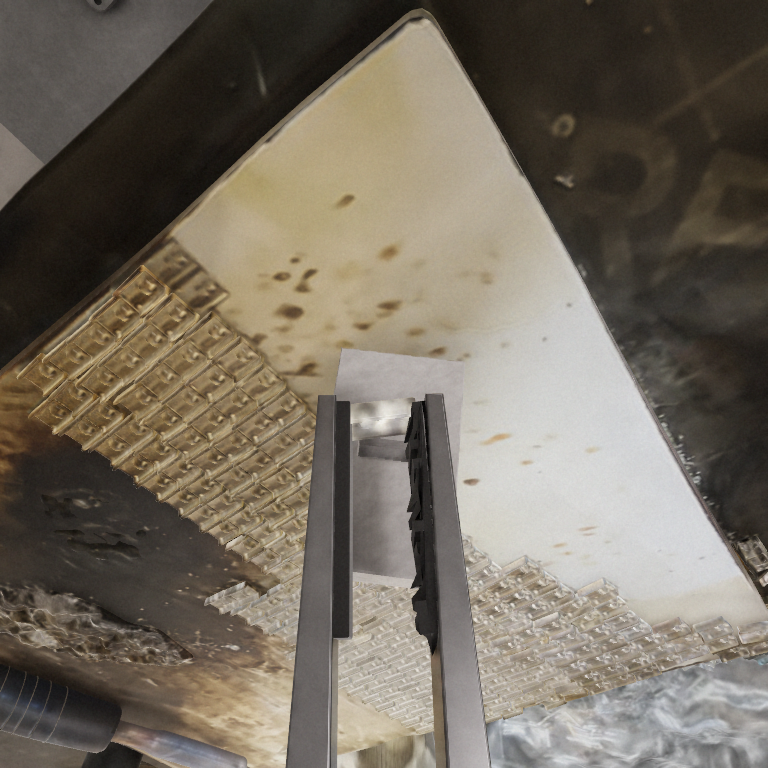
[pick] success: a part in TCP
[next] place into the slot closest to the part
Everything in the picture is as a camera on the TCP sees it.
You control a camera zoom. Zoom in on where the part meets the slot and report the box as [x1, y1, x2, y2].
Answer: [310, 370, 450, 510]
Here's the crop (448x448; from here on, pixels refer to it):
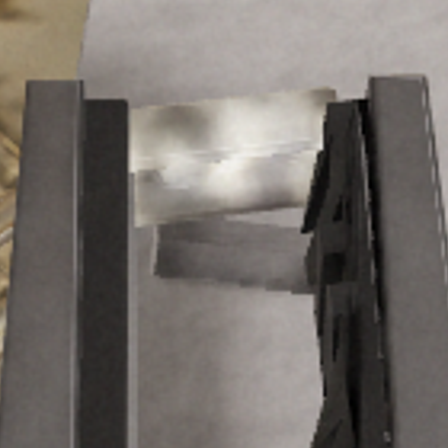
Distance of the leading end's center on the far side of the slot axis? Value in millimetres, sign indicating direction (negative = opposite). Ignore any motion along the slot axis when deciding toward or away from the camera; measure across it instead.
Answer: -6.4
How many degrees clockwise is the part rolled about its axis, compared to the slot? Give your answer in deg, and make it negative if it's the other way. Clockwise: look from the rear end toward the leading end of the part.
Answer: -14
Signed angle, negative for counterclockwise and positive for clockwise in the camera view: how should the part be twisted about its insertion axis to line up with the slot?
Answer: 14°
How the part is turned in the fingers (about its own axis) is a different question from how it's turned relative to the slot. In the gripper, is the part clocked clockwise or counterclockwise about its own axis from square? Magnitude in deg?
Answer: Counterclockwise, 6 degrees
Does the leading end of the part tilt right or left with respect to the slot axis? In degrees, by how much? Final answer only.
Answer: 0 degrees
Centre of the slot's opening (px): (246, 254)
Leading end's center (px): (225, 190)
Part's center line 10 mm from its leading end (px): (226, 140)
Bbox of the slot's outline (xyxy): [148, 210, 343, 298]
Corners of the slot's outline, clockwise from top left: (157, 210), (343, 233), (337, 298), (148, 275)
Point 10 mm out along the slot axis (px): (249, 217)
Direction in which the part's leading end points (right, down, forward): [-0.02, 0.42, 0.91]
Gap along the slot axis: 33.3 mm
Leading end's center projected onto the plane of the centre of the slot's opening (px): (219, 318)
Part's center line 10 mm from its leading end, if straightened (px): (227, 140)
